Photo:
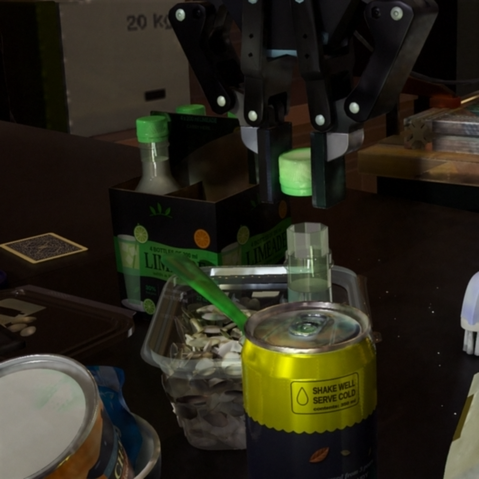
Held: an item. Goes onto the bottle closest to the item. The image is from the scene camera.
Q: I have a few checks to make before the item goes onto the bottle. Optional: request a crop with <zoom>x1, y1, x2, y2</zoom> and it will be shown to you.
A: <zoom>260, 140, 370, 250</zoom>
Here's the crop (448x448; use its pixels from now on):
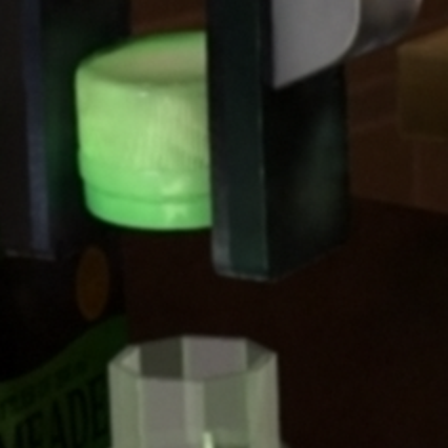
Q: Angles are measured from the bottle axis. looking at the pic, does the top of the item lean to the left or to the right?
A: left
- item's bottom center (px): (187, 196)
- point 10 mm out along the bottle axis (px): (189, 281)
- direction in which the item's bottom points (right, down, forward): [0.09, 0.93, 0.36]
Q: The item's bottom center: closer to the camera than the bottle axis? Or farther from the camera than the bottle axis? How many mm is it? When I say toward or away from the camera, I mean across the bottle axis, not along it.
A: 0 mm
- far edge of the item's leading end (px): (186, 165)
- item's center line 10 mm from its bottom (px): (182, 119)
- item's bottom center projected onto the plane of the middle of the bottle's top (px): (194, 358)
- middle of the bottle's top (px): (192, 358)
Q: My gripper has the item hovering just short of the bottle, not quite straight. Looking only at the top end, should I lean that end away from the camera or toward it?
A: Away from the camera.
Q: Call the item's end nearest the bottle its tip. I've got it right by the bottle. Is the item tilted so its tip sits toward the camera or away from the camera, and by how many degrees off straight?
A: Tip away from the camera, 4°
